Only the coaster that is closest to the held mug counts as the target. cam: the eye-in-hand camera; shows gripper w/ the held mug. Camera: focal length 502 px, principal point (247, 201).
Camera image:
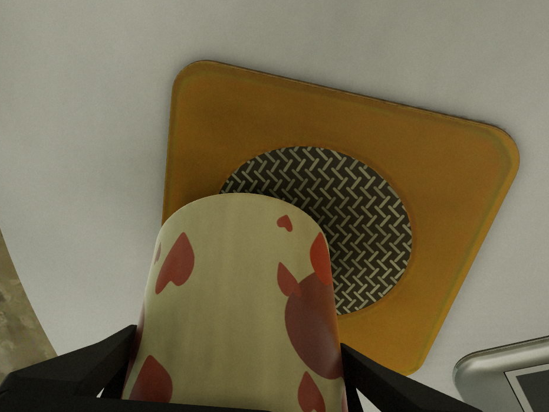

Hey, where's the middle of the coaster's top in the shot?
(307, 239)
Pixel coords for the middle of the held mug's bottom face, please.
(242, 250)
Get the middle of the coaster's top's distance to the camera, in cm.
25.2 cm
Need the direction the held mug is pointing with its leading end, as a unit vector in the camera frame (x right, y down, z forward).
[0.03, -0.71, 0.70]
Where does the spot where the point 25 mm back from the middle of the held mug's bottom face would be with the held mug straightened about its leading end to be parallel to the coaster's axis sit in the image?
(227, 282)
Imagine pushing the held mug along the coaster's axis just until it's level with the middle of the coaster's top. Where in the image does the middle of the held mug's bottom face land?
(253, 227)
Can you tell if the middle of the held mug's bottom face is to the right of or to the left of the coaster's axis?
Left
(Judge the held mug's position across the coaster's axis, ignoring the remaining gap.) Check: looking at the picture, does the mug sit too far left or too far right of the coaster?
Too far left
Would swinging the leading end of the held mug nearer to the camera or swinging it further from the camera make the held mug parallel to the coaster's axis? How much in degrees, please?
12.6° further
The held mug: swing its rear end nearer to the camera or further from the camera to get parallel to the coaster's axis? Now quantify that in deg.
12.6° nearer
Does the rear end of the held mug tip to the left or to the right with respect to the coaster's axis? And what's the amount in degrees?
15.6° right
